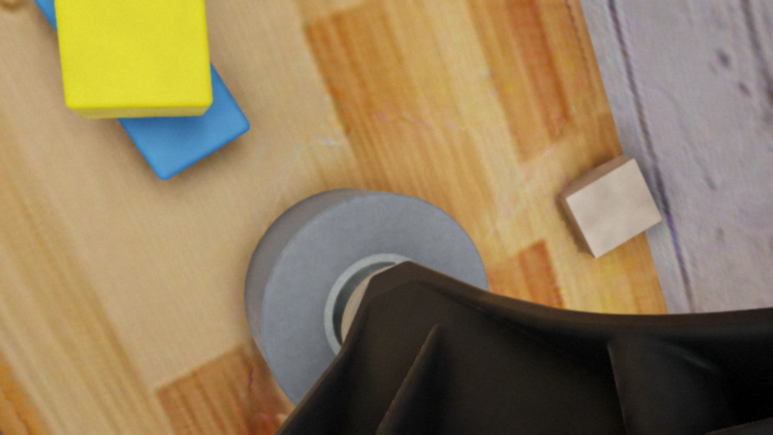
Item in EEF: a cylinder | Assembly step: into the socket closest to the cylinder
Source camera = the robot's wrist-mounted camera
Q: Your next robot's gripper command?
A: Tilt the cylinder's rear end 8° left and 4° up in the image, pivoting on its leading end. Shift the cylinder 5.1 mm right and 3.7 mm down in the image. Then slide it straight in.

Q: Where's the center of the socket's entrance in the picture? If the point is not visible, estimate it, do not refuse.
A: (384, 314)

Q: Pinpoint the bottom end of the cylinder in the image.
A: (393, 320)

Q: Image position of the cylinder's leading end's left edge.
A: (340, 328)

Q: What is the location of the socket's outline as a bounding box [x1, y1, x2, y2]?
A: [332, 261, 432, 366]

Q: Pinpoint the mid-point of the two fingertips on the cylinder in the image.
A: (427, 308)

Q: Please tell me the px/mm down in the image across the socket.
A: 3.3

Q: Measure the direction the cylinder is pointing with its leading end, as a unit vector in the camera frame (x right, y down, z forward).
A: [-0.48, -0.15, 0.87]

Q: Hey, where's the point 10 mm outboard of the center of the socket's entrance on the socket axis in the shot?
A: (396, 322)

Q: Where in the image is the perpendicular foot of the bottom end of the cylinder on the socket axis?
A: (411, 332)

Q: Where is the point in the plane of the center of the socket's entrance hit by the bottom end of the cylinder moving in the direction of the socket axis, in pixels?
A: (368, 303)
